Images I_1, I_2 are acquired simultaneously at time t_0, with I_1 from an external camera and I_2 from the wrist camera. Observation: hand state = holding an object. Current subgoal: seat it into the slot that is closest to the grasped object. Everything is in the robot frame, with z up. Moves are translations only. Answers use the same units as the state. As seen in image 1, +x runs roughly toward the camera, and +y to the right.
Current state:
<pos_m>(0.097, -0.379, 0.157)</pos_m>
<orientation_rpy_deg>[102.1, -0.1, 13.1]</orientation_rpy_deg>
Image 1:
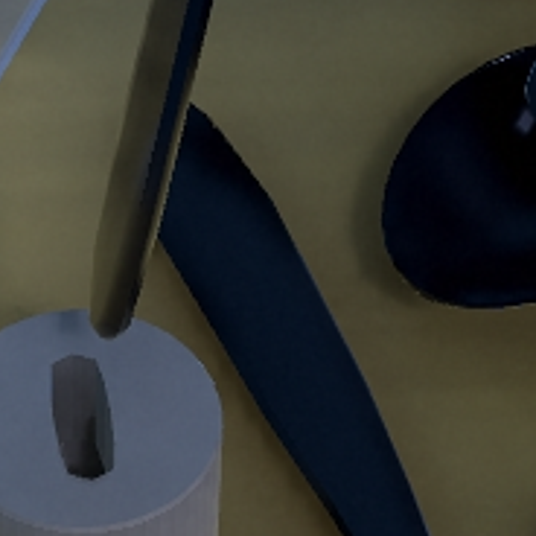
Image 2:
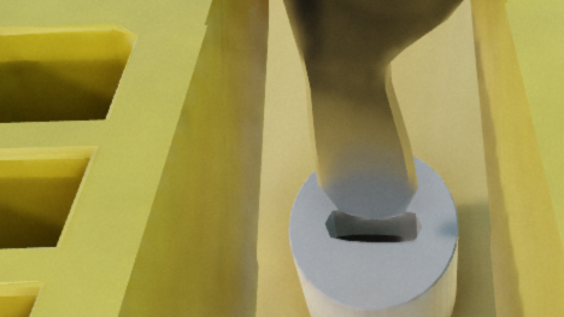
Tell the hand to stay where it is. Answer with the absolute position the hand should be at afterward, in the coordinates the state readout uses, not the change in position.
(0.097, -0.379, 0.157)
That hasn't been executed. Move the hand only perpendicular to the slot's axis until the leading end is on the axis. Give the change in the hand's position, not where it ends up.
(0.001, -0.002, 0.000)
